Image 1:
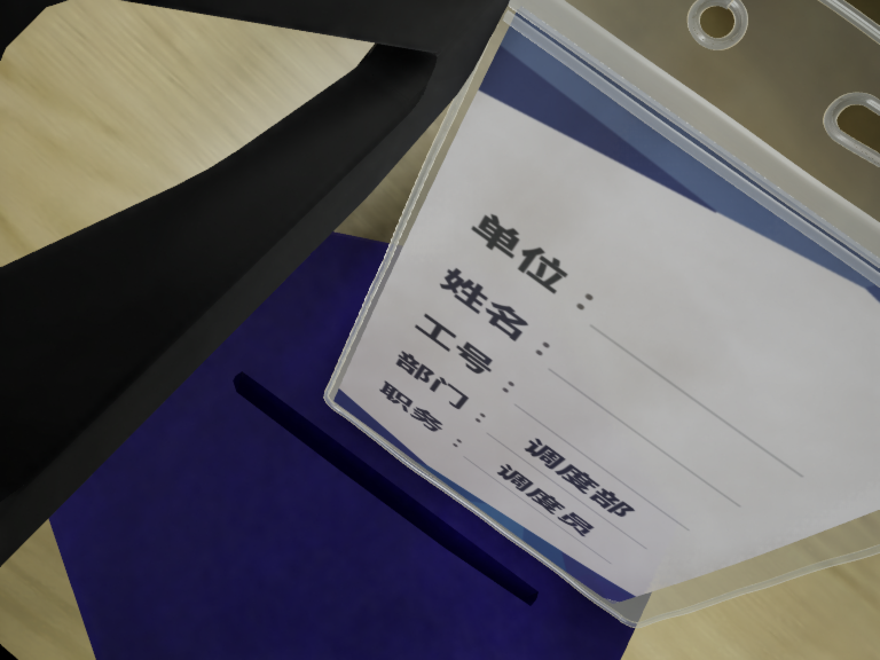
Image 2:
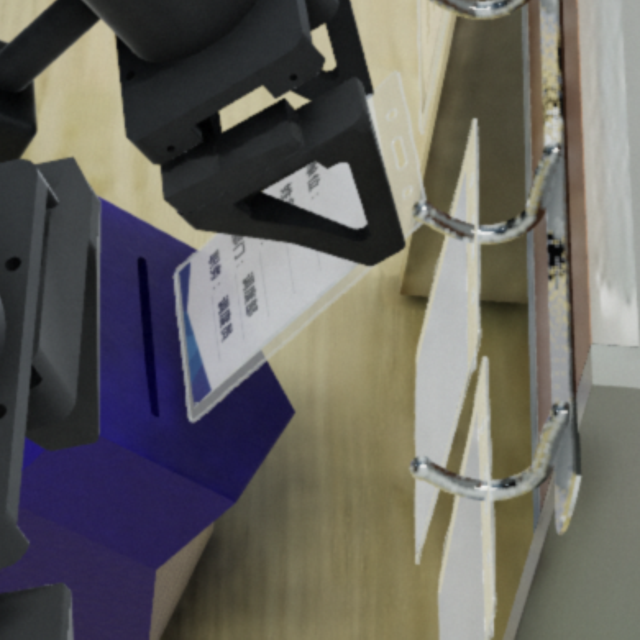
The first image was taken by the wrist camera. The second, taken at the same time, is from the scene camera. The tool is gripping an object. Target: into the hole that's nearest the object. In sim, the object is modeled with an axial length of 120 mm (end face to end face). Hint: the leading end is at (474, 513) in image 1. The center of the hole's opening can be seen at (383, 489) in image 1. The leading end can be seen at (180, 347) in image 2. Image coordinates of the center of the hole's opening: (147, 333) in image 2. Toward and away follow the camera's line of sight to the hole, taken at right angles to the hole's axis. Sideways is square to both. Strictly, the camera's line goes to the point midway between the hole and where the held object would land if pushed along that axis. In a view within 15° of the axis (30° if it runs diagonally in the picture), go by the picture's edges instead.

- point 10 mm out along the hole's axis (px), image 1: (394, 476)
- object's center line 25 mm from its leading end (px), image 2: (227, 306)
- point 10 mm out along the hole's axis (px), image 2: (165, 317)
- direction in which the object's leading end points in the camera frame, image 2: [-0.67, 0.60, 0.43]
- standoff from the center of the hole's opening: 14.3 mm
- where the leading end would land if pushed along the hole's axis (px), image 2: (154, 370)
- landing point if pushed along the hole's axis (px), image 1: (452, 529)
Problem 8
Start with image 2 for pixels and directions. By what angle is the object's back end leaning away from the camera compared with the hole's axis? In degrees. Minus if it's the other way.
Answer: 1
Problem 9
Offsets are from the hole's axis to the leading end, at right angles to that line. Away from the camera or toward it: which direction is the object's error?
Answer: Toward the camera.
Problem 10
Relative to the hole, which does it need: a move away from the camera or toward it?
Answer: away
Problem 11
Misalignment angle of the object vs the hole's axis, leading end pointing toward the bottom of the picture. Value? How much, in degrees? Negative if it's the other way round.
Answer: -1
